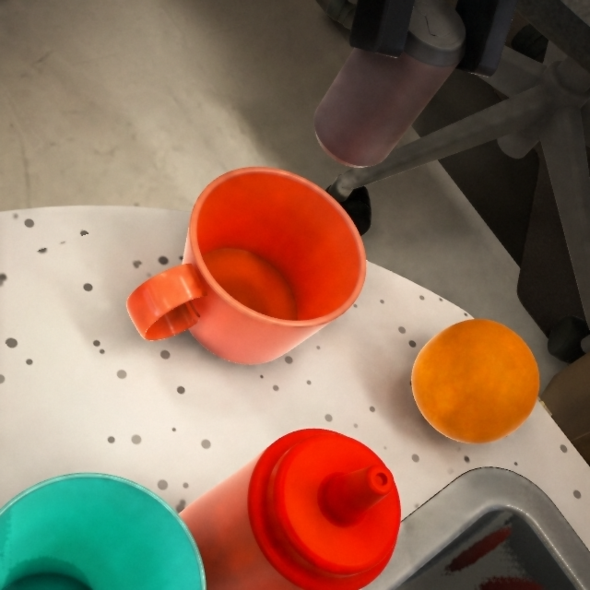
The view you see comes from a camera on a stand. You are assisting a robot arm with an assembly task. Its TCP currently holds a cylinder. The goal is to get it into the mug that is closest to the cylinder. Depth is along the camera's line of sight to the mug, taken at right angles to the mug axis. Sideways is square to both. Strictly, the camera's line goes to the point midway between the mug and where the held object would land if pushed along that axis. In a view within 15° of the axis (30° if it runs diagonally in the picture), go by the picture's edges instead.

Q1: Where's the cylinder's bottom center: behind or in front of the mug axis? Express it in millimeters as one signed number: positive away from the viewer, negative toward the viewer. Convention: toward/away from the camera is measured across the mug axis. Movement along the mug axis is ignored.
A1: 42.5
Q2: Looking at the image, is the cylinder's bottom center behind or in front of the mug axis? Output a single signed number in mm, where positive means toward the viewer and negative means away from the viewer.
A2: -42.5
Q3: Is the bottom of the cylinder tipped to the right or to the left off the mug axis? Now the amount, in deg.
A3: 1° left
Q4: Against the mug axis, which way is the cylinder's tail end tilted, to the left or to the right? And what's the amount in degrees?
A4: 1° right
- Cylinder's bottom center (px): [347, 139]
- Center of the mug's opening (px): [281, 243]
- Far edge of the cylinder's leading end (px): [361, 118]
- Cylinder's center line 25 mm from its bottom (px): [382, 88]
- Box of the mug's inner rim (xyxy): [197, 173, 360, 320]
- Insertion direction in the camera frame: [-0.37, 0.48, 0.80]
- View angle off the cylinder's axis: 48°
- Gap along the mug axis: 12.2 mm
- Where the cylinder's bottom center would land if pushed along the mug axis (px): [332, 161]
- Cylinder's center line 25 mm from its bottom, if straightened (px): [381, 87]
